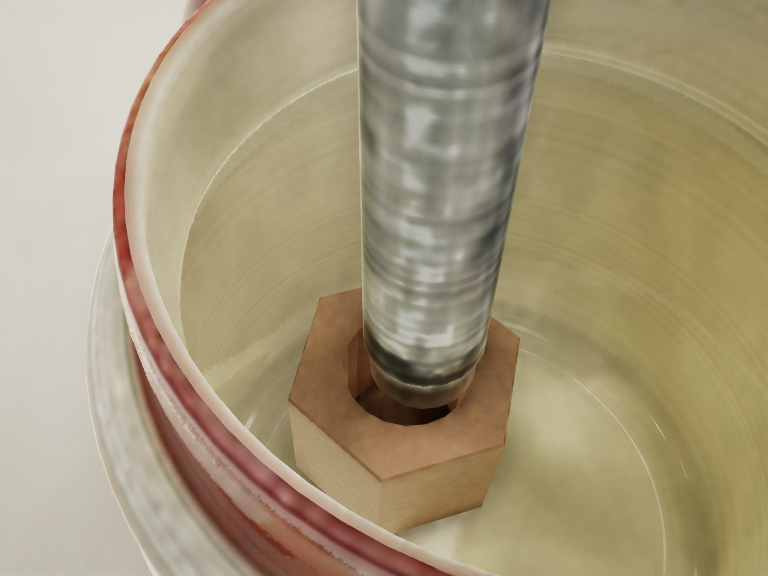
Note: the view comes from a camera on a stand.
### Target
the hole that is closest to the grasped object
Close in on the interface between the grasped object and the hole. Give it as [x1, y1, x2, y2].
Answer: [190, 80, 650, 540]
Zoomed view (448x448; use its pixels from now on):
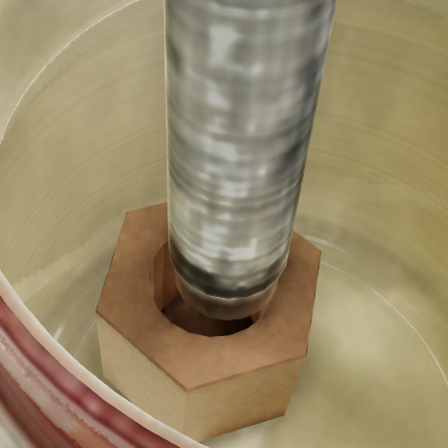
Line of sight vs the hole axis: 29.1 deg
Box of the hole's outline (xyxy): [149, 226, 274, 336]
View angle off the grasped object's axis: 31.7 deg
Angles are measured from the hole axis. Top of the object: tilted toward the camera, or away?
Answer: Away
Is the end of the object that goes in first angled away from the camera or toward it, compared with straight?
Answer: toward
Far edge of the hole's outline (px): [219, 226]
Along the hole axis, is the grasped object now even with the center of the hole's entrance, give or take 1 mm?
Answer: Yes
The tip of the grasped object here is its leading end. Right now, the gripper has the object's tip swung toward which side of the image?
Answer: Right
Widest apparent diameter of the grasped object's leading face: 98 px
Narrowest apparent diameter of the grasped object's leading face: 83 px
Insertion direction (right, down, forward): [-0.04, 0.56, 0.83]
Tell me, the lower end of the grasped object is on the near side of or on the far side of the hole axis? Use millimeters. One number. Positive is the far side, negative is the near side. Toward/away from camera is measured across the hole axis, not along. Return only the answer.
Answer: -0.5
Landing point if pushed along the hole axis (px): [225, 283]
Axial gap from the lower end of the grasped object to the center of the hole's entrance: 0.9 mm
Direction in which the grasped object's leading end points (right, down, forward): [-0.01, 0.60, 0.80]
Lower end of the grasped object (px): [225, 280]
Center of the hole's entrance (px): [211, 278]
